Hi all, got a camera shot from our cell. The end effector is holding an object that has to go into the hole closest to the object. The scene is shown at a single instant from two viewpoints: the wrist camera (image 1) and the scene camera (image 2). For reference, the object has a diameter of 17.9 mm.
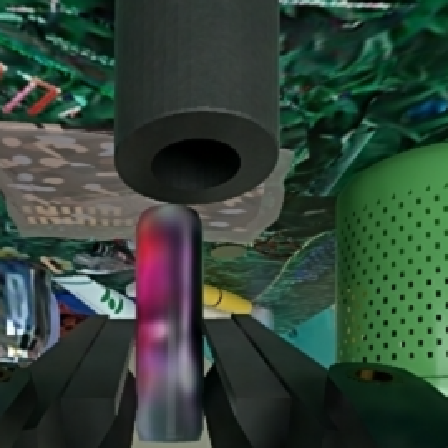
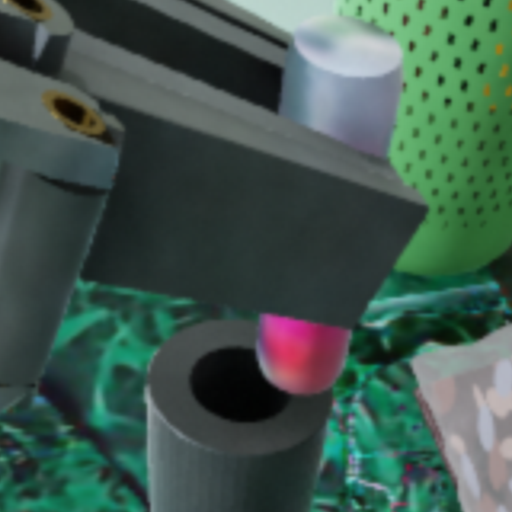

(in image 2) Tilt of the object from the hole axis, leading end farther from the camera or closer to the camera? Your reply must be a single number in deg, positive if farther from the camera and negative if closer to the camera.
0

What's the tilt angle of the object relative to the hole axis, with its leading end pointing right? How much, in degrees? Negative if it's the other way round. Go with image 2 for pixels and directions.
0

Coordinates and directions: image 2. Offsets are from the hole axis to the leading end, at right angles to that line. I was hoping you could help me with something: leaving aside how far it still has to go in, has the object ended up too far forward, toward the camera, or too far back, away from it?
forward

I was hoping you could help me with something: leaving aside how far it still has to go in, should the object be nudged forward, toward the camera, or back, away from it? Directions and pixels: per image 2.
back
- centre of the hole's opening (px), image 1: [195, 167]
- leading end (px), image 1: [169, 218]
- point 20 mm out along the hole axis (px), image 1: [195, 247]
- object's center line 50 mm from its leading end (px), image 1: [169, 405]
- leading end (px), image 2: [299, 366]
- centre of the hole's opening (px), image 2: [241, 383]
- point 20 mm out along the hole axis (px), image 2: [248, 303]
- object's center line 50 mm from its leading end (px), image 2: [338, 109]
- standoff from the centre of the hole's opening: 0.83 cm
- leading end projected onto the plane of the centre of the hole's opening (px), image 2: [294, 396]
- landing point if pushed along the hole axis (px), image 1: [169, 187]

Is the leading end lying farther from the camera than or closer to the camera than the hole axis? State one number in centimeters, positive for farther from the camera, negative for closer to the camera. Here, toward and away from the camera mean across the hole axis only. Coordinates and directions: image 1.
0.95

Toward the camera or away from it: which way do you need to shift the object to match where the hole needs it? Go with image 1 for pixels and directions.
Toward
